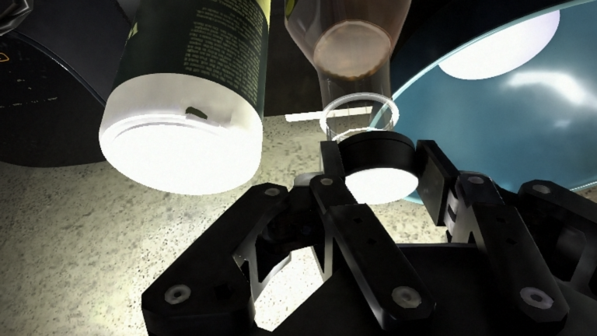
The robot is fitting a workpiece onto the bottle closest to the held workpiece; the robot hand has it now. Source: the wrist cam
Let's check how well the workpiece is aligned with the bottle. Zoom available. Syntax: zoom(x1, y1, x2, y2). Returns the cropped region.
zoom(280, 70, 460, 250)
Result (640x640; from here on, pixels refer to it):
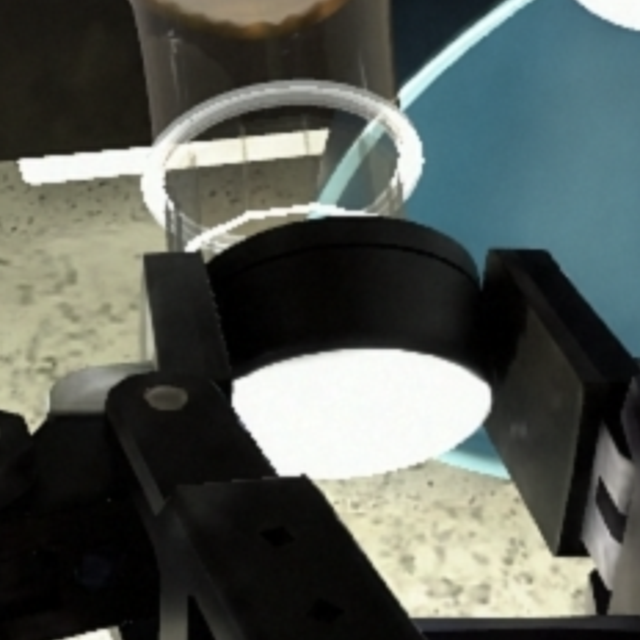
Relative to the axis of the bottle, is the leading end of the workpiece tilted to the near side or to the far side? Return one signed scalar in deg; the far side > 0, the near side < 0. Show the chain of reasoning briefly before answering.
Leading end at (327, 297)
10 mm back along its center line: (335, 363)
If it were straight, that would be at (335, 364)
The difference has a component of 0.7 px to the near side
At about 3.74 px/mm, that's 0.7 / 3.74 = 0.2 mm
Its tail end leans asin(0.2 / 10) = 1° that way, so its leading end points to the far side
Answer: 1
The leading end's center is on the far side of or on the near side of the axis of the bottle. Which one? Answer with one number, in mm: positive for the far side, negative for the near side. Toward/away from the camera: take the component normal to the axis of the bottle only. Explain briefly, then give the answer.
Leading end at (327, 297), bottle at (289, 275)
Gap along the axis ≈ 5.3 mm
Pushed straight on, it lands at (323, 264)
Its miss has a component of 7.6 px to the near side
Scale that way ≈ 4.01 px/mm
Offset = 7.6 / 4.01 = 1.9 mm
Answer: -1.9
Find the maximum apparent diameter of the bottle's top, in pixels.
245 px
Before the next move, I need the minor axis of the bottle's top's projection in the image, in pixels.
129 px
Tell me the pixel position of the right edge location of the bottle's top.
(414, 261)
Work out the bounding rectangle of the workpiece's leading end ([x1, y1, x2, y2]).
[181, 210, 477, 370]
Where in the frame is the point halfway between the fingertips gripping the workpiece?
(333, 319)
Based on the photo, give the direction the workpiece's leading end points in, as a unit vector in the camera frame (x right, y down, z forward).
[-0.01, -0.86, 0.51]
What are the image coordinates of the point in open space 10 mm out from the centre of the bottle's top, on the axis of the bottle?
(295, 339)
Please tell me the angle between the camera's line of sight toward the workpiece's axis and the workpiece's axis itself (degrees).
58°
